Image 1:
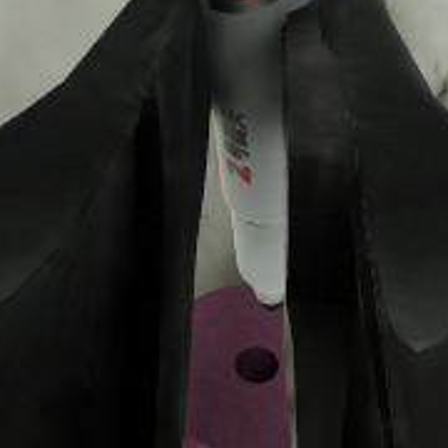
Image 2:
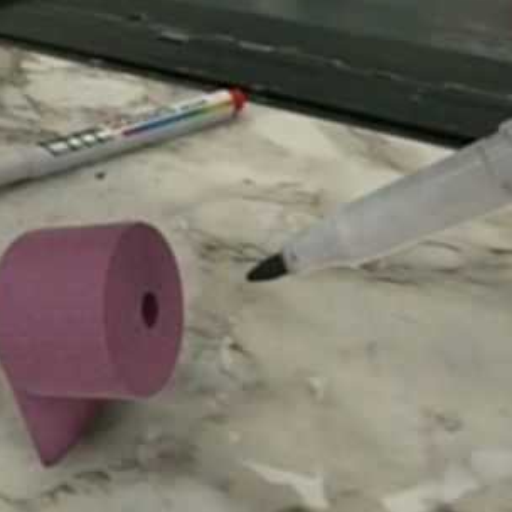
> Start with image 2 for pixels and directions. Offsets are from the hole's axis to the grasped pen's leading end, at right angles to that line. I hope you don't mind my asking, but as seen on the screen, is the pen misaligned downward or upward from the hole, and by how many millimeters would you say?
Upward, 4 mm
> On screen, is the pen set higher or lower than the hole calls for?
higher
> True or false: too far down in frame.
False
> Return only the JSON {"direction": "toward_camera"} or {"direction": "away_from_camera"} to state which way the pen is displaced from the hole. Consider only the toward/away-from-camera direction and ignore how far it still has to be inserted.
{"direction": "toward_camera"}
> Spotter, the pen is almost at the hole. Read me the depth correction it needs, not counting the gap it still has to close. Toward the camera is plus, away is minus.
-5 mm
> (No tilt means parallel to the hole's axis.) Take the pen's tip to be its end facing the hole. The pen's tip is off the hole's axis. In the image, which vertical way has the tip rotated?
Down
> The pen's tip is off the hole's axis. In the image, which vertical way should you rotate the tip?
Up
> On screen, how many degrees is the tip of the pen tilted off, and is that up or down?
19°, down
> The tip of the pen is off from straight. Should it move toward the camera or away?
toward
